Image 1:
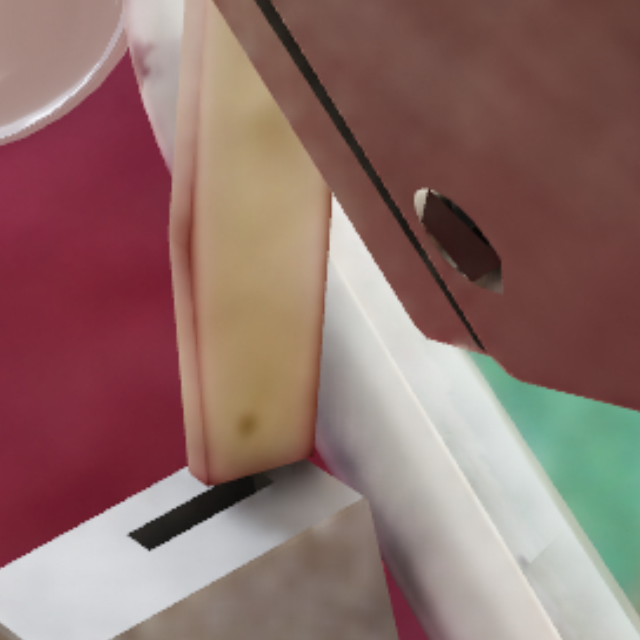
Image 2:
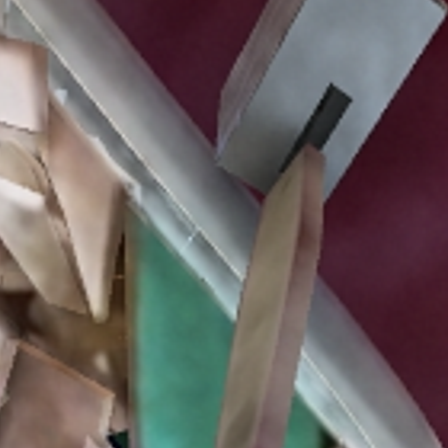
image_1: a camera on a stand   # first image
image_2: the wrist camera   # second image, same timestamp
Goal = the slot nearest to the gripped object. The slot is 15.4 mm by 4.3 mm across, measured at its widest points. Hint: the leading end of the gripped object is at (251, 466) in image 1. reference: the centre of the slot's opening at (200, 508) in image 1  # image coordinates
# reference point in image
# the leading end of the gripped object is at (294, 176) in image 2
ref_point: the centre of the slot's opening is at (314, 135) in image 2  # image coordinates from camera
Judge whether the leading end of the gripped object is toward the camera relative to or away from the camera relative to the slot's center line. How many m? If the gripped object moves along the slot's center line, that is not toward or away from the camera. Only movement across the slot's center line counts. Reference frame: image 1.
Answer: away, 0.003 m

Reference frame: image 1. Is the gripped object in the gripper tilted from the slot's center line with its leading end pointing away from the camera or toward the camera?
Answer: toward

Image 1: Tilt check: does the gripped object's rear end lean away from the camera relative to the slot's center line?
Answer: yes

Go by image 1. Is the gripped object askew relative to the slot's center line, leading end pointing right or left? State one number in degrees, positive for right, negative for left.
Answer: -13

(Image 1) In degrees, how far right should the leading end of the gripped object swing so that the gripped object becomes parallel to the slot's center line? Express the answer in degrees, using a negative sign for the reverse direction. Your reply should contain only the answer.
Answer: 13

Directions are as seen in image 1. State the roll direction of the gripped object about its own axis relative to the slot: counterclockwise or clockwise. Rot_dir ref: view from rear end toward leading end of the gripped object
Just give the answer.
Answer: clockwise

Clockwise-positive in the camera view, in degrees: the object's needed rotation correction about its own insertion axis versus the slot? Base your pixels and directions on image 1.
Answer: -3°
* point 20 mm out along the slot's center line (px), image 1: (161, 343)
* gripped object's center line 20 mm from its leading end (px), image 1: (253, 286)
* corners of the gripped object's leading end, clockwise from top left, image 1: (187, 473), (295, 446), (314, 460), (206, 487)
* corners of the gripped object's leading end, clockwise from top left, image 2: (307, 140), (325, 154), (281, 210), (264, 197)
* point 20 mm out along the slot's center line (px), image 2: (321, 182)
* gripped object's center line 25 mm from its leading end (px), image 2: (277, 271)
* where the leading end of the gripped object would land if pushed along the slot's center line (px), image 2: (293, 174)
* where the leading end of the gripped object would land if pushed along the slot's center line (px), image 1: (253, 477)
